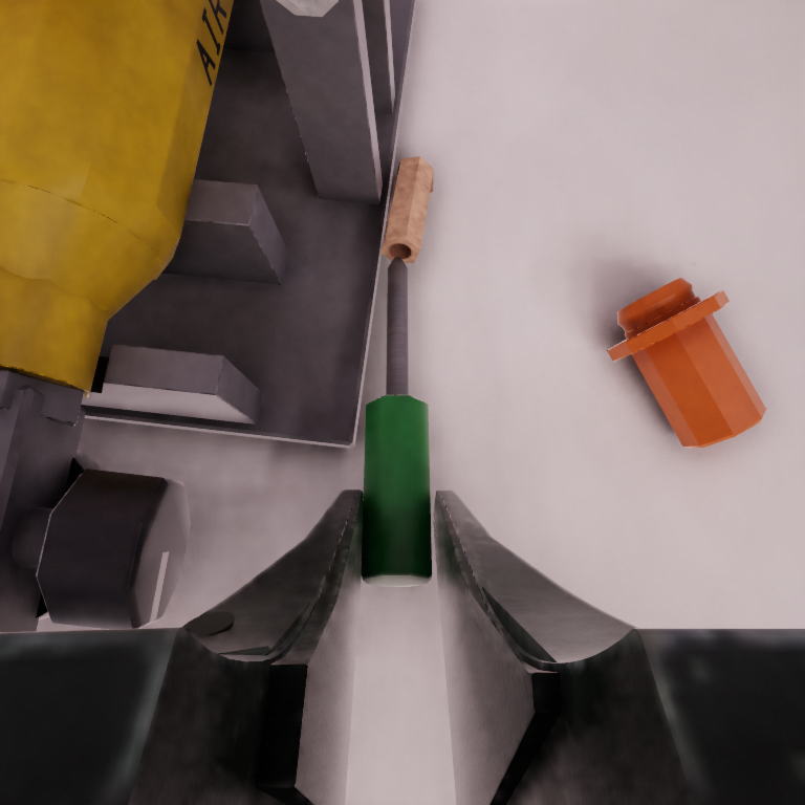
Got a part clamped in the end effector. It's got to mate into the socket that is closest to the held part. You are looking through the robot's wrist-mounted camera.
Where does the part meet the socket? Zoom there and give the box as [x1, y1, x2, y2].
[350, 200, 490, 340]
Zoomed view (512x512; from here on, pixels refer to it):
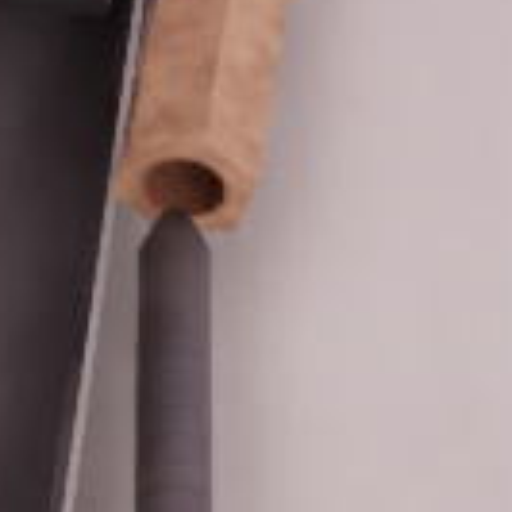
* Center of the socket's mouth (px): (184, 187)
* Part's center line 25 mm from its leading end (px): (174, 473)
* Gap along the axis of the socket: 1 mm
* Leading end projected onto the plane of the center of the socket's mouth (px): (177, 203)
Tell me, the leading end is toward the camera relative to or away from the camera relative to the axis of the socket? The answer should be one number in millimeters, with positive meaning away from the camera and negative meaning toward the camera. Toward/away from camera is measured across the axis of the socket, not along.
2
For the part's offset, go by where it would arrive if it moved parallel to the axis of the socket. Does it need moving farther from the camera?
No.
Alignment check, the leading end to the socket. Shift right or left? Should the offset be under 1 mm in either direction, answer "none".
none
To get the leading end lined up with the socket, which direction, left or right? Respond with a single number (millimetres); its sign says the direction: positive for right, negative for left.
0
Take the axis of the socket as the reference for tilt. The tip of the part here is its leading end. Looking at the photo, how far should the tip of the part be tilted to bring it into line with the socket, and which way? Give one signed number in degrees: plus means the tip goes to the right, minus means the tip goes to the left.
8°
